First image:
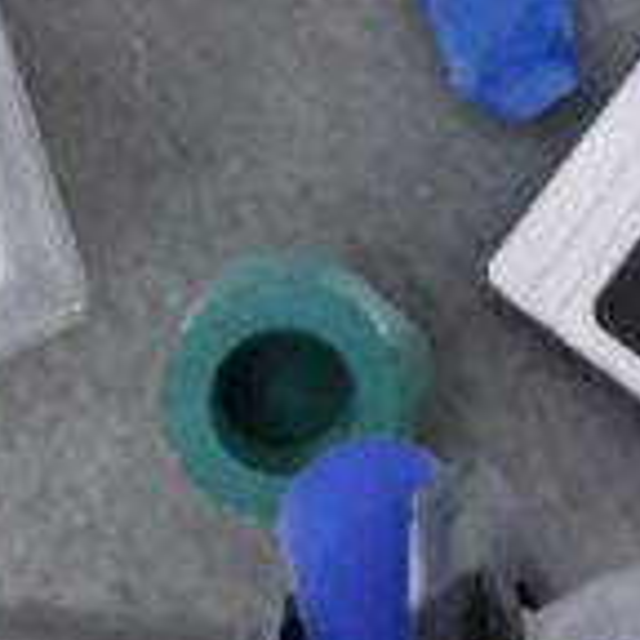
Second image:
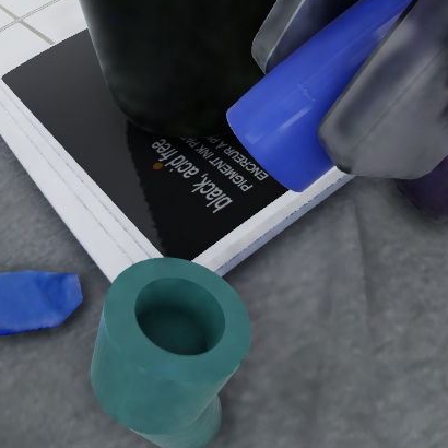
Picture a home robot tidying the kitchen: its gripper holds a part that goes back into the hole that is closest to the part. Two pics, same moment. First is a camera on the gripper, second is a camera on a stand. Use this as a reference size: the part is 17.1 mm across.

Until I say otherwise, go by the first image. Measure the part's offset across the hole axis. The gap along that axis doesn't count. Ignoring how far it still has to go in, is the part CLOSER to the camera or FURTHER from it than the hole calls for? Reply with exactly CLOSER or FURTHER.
FURTHER

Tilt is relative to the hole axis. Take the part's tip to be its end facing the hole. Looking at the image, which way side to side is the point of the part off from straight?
Left

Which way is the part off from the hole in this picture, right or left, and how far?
Right, 8.1 mm

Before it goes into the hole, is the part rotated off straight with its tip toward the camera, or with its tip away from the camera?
It's rotated with its tip toward the camera.
